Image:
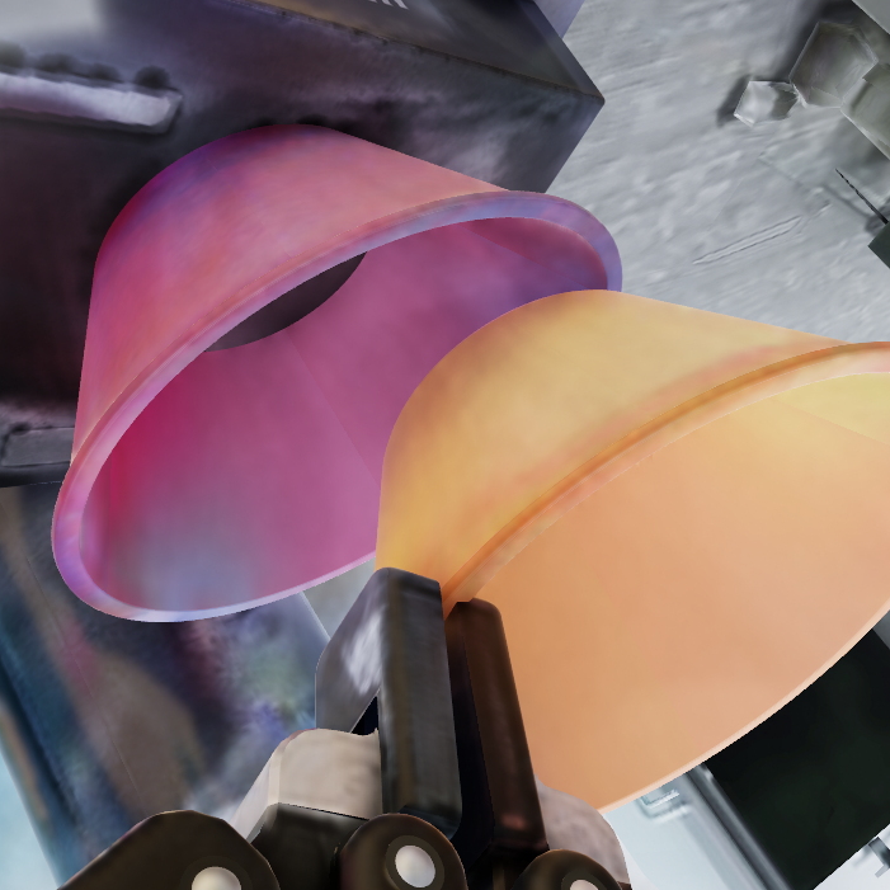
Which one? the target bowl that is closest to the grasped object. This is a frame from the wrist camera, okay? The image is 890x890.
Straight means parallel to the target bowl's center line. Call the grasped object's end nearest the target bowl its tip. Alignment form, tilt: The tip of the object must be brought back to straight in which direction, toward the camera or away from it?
The tip must be brought back 15° toward the camera.

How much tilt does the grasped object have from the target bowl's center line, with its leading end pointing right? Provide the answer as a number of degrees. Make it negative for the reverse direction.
1

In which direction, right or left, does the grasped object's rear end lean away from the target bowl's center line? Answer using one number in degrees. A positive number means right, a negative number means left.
-1

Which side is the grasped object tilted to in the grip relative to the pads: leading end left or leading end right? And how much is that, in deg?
23 degrees left

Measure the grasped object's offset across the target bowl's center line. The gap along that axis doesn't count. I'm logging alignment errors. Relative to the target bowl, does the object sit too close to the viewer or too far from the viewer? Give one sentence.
It sits too far from the viewer.

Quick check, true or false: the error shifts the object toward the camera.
False
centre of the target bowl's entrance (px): [368, 438]
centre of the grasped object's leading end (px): [528, 418]
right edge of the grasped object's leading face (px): [660, 329]
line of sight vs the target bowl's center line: 64 degrees
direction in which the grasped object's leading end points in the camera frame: [-0.45, -0.66, 0.60]
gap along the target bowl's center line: 12.6 mm
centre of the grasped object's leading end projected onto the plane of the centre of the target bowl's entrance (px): [494, 371]
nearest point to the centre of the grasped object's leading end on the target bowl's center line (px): [400, 488]
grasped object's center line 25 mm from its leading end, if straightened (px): [601, 517]
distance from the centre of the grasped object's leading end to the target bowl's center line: 29.0 mm
